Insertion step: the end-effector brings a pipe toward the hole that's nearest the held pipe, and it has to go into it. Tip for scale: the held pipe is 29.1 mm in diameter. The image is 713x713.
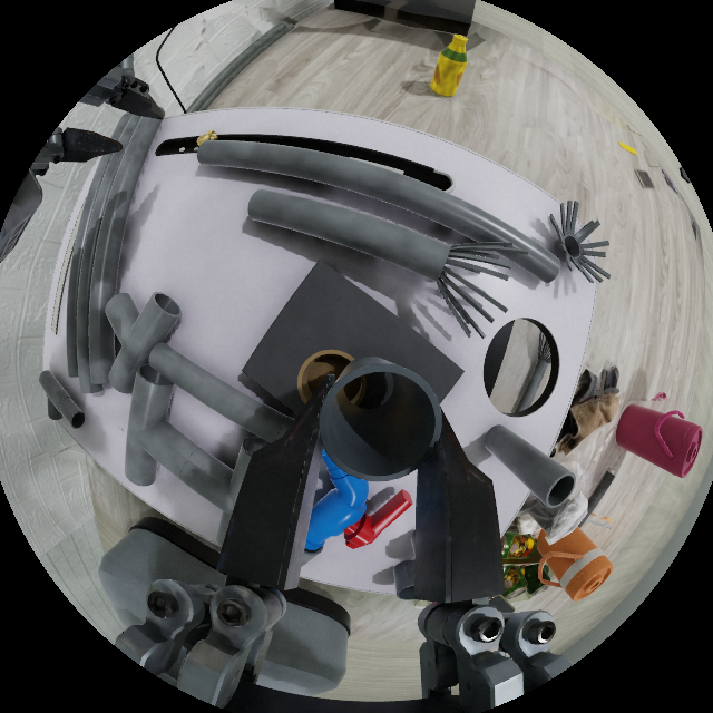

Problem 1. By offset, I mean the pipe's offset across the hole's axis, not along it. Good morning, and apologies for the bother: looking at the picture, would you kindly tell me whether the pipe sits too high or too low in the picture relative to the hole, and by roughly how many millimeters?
Too high, by 1 mm

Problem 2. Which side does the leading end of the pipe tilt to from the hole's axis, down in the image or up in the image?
down

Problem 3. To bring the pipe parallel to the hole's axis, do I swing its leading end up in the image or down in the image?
up

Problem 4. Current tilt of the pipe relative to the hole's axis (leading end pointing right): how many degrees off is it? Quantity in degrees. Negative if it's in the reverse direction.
-0.5

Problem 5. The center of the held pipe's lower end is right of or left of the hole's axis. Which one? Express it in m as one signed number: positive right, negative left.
0.020

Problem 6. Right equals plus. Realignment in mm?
-20 mm

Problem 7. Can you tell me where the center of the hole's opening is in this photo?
(331, 384)

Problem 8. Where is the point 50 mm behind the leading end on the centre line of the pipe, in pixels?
(375, 405)

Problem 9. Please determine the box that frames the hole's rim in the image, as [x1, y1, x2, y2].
[301, 354, 361, 413]

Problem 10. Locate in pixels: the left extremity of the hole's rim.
(301, 383)

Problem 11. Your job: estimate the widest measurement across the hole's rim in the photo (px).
61 px

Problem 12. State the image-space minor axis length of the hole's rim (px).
59 px

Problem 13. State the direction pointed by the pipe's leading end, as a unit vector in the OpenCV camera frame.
[0.01, -0.03, 1.00]

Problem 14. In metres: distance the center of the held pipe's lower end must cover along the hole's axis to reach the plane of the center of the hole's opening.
Hard to tell from nearly end-on: about 0.004 to 0.019 m. A look from the side would settle it.

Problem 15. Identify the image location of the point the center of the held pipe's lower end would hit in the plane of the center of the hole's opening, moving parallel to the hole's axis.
(368, 381)
